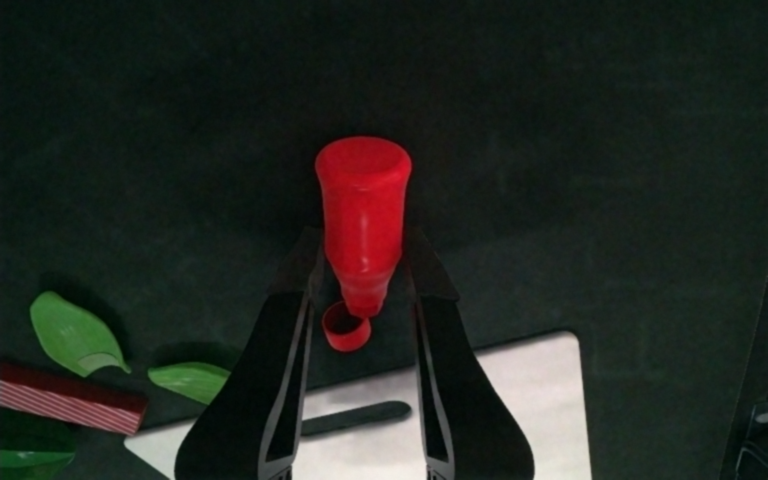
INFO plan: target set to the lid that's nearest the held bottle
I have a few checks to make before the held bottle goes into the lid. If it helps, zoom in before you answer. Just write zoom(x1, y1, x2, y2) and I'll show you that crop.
zoom(300, 170, 490, 360)
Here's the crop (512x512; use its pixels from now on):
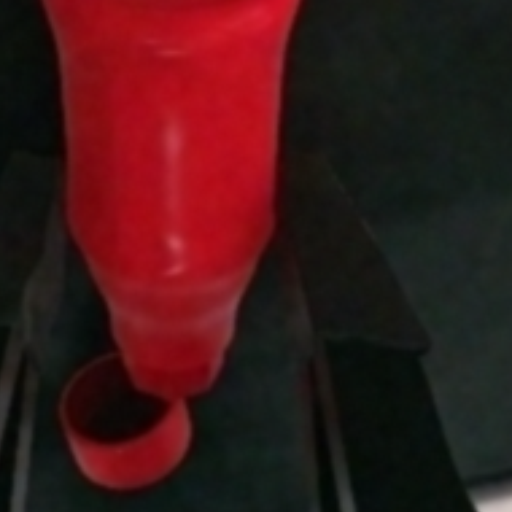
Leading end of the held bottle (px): [173, 361]
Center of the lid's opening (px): [119, 397]
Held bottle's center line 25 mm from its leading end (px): [172, 248]
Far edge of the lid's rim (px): [109, 359]
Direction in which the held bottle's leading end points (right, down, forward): [-0.03, 0.76, 0.65]
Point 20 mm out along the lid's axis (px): [92, 317]
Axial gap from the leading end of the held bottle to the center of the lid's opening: 7.2 mm
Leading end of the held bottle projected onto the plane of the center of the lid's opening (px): [180, 389]
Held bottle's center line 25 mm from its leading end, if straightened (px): [143, 251]
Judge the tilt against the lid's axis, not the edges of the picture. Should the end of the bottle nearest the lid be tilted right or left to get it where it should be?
right
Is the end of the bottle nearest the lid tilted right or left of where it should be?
left
